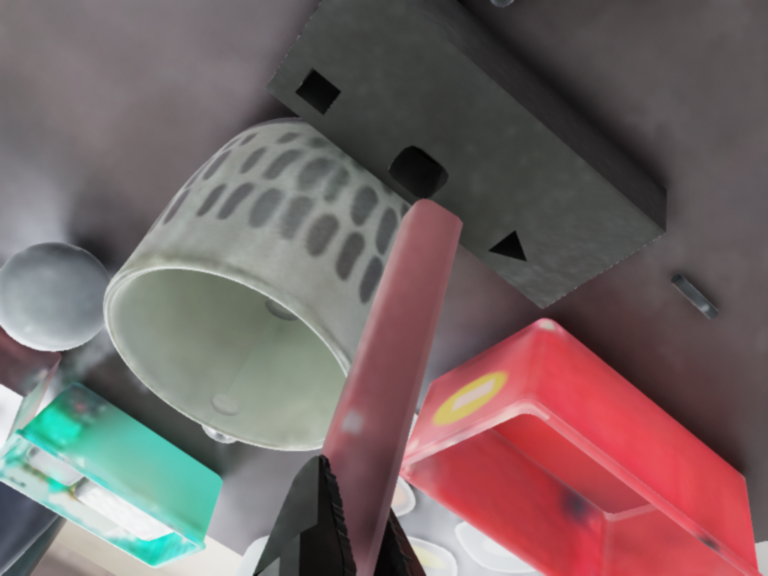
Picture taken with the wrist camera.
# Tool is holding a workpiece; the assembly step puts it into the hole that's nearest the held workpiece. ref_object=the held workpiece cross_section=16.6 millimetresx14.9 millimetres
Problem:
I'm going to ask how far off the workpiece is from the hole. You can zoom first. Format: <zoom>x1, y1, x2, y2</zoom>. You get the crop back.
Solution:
<zoom>320, 40, 630, 350</zoom>
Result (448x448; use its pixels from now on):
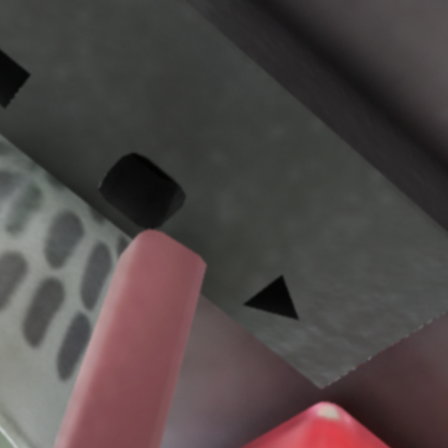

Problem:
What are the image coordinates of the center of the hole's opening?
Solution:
(141, 192)

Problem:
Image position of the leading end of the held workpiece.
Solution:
(162, 264)

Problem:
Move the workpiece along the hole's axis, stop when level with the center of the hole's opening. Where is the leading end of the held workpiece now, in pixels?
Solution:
(193, 188)

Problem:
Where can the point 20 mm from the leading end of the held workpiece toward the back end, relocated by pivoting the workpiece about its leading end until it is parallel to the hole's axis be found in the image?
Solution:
(137, 325)

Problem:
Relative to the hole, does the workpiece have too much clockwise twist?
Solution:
No.

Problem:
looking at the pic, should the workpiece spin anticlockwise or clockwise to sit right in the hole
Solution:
clockwise

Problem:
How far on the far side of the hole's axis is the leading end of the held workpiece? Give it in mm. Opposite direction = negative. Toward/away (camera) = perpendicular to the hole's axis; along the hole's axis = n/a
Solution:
-7

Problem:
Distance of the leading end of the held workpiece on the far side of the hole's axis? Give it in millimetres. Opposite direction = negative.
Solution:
-7

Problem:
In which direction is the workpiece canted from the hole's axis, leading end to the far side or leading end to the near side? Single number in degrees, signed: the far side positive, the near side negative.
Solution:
-1

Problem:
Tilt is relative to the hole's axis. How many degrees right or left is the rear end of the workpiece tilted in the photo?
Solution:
4° right.

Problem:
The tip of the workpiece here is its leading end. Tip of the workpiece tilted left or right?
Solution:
Left
